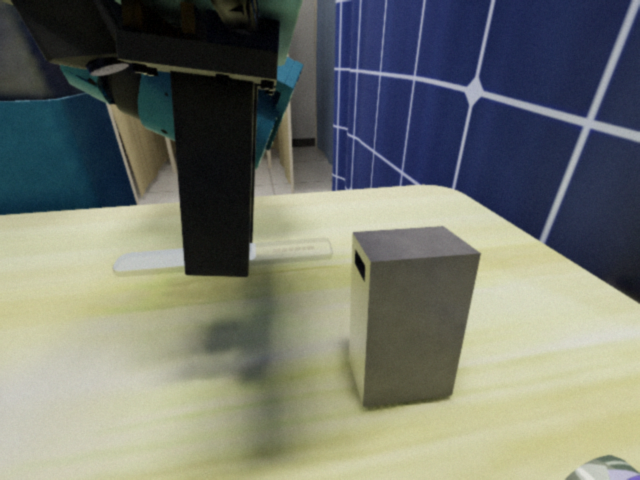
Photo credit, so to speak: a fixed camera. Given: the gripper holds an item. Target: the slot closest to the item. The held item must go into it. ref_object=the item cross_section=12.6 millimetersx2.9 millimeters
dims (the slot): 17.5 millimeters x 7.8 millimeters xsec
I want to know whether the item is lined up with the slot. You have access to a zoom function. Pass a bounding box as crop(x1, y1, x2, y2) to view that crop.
crop(220, 150, 380, 310)
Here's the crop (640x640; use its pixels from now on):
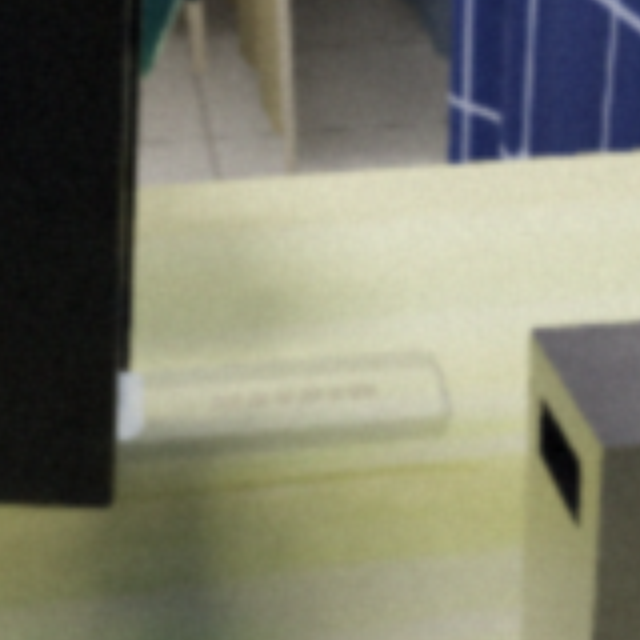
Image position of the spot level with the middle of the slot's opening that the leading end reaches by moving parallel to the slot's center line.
(550, 382)
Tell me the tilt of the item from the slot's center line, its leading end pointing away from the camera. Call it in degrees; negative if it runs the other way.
0
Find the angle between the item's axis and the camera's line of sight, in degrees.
82°
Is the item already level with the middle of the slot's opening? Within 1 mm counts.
no
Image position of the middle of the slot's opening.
(558, 458)
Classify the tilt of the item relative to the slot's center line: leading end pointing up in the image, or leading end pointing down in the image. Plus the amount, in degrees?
up, 1°
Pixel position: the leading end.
(444, 389)
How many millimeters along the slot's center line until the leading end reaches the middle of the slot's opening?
12.0 mm
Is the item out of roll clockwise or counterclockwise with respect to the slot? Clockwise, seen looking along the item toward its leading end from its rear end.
clockwise
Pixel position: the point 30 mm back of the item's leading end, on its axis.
(167, 412)
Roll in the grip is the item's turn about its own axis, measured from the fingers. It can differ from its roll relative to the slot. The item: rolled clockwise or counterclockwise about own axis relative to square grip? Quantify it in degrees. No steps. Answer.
clockwise, 14°
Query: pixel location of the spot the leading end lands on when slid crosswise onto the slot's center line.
(451, 467)
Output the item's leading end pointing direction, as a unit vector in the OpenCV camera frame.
[0.99, -0.08, 0.11]
